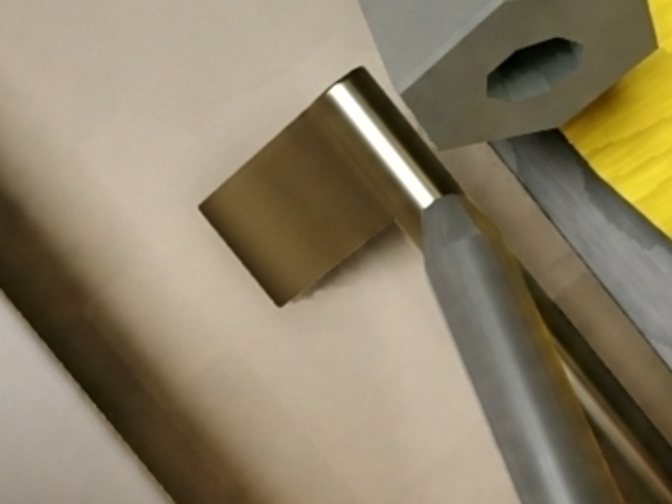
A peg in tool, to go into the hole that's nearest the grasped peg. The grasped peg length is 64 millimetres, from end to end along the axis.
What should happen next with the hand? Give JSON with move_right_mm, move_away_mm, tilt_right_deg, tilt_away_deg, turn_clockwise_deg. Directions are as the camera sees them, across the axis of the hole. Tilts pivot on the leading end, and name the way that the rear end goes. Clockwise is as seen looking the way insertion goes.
{"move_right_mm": 11.0, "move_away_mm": -11.7, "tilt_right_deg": -1, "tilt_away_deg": 0, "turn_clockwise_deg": 0}
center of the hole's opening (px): (534, 70)
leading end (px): (442, 204)
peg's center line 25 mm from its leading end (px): (561, 482)
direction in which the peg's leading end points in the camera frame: [-0.36, -0.84, 0.41]
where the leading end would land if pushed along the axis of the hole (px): (434, 185)
